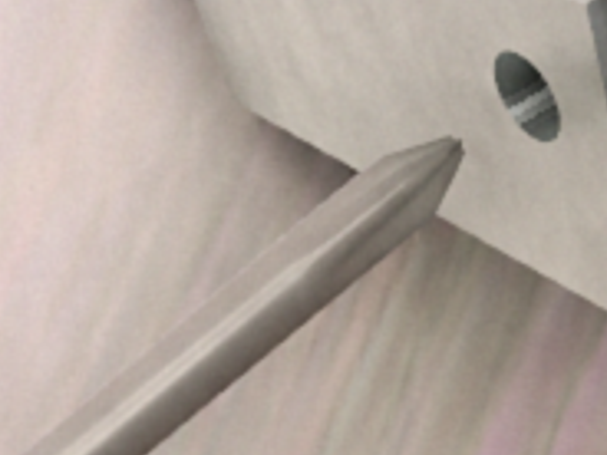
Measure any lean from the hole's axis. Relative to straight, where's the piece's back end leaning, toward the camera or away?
It's leaning toward the camera.
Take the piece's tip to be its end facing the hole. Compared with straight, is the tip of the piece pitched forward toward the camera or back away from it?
The tip is pitched back away from the camera.
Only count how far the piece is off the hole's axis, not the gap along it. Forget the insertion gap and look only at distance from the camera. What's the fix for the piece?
Move it toward the camera.
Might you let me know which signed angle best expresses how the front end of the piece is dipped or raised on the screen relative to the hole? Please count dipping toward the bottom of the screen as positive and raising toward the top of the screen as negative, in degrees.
-10°
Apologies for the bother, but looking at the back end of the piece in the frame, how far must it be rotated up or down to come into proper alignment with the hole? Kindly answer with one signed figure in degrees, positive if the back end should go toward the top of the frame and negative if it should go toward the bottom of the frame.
+10°
